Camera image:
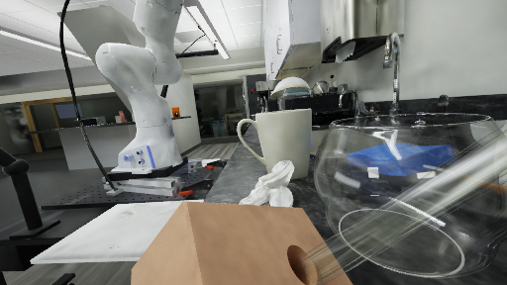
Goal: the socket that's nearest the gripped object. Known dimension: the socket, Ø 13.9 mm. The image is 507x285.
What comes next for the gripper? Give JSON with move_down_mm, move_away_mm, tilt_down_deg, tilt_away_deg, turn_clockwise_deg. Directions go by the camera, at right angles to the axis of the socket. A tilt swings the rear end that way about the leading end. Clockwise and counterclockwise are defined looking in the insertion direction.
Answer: {"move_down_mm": -3.0, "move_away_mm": -2.0, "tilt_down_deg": -3, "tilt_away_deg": -3, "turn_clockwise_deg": 0}

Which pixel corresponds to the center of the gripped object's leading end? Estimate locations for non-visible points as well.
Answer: (311, 269)

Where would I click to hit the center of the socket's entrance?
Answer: (302, 264)

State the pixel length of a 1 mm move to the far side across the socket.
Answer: 1.5

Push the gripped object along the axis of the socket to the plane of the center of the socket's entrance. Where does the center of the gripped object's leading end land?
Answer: (310, 271)

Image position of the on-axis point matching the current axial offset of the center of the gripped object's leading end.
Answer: (303, 263)
